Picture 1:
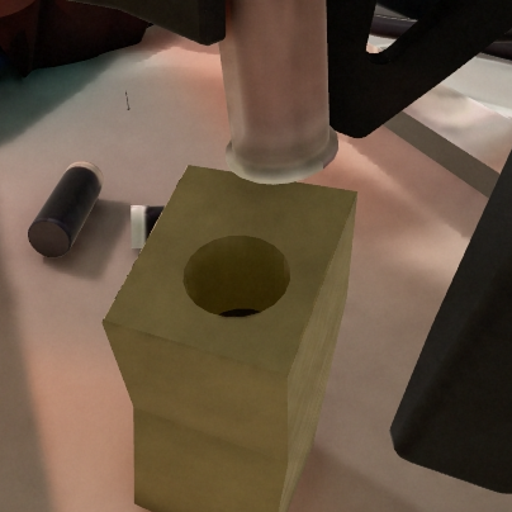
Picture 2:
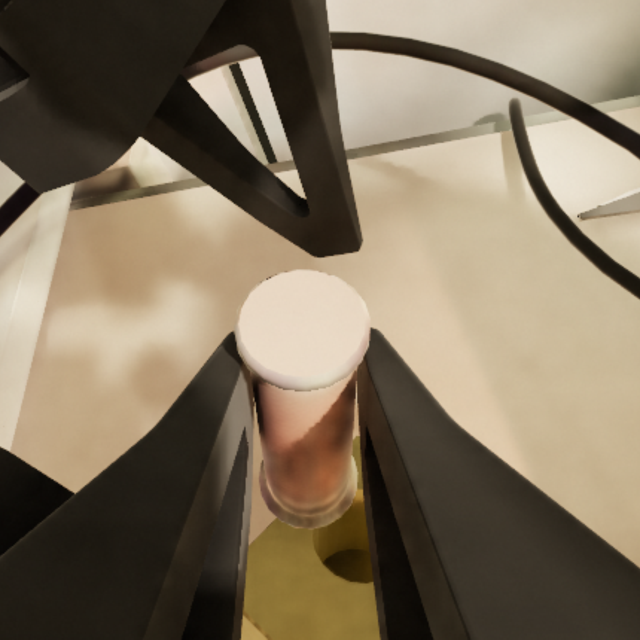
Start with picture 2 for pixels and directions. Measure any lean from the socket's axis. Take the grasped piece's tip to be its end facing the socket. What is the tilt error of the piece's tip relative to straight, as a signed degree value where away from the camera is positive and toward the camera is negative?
+9.2°

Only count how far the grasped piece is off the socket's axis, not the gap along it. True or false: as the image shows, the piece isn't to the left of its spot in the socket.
False

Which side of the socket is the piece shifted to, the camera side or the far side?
The camera side, 4 mm.

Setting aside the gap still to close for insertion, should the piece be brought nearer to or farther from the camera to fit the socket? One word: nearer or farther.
farther

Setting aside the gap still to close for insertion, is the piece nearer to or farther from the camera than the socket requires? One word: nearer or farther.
nearer
